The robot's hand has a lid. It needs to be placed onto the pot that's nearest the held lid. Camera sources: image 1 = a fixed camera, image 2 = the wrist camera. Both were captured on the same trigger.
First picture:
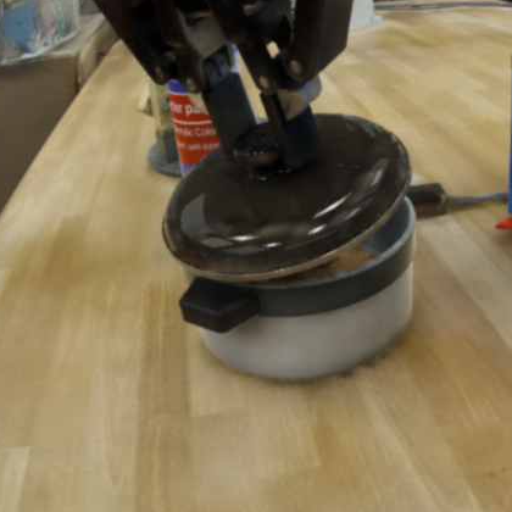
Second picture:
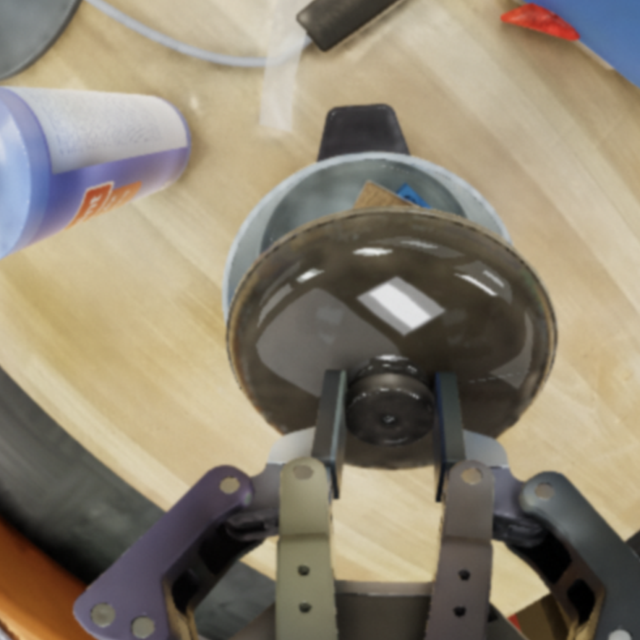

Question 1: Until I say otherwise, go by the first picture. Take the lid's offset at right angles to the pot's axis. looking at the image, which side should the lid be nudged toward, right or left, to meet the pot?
right
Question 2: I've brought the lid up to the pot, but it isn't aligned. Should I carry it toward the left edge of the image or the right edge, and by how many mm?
The right edge, 3.0 mm
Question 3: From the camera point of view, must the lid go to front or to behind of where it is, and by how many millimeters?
To behind, 13.7 mm
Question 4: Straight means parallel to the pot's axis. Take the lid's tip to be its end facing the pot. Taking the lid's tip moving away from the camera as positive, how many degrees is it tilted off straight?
7°
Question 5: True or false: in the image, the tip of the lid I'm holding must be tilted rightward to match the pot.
False
